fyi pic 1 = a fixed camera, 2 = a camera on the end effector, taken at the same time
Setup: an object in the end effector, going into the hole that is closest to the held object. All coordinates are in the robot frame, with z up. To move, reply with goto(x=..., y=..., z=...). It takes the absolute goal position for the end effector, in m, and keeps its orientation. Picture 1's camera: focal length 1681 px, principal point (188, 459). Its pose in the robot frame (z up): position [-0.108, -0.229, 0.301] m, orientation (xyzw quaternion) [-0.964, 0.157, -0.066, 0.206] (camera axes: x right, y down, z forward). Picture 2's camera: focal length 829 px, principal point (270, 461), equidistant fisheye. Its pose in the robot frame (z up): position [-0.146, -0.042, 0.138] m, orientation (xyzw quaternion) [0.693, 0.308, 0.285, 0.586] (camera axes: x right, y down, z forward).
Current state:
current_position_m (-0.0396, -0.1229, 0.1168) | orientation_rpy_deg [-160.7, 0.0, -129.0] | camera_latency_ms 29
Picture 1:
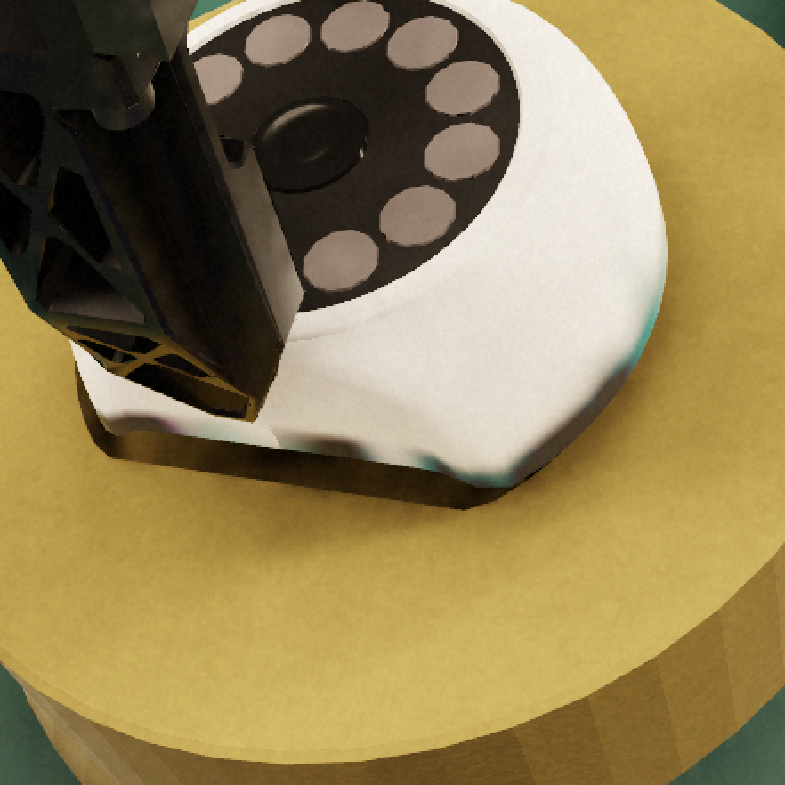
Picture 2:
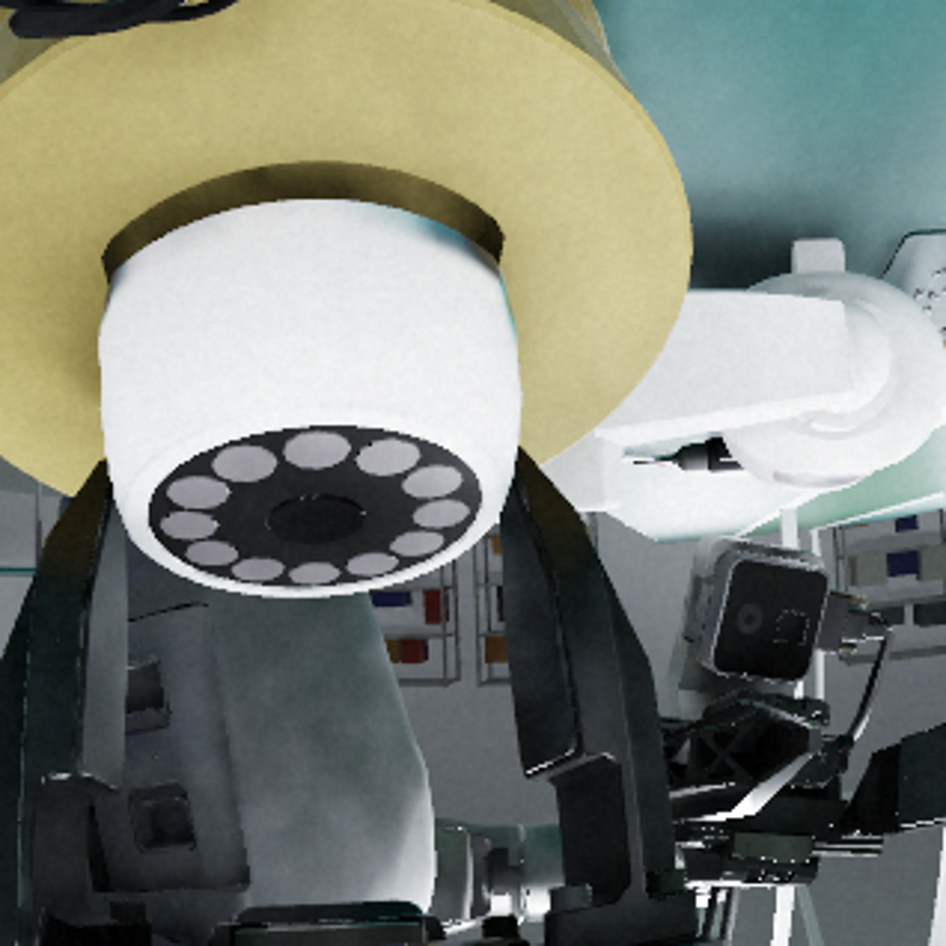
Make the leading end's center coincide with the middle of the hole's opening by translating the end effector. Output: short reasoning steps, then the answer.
Now at (-0.0396, -0.1229, 0.1168)
Move by (-0.0009, 0.0011, -0.0042)
x: -0.0396 - 0.0009 = -0.0405
y: -0.1229 + 0.0011 = -0.1218
z: 0.1168 - 0.0042 = 0.1126
Final answer: goto(x=-0.0405, y=-0.1218, z=0.1126)
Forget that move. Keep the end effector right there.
goto(x=-0.0396, y=-0.1229, z=0.1168)
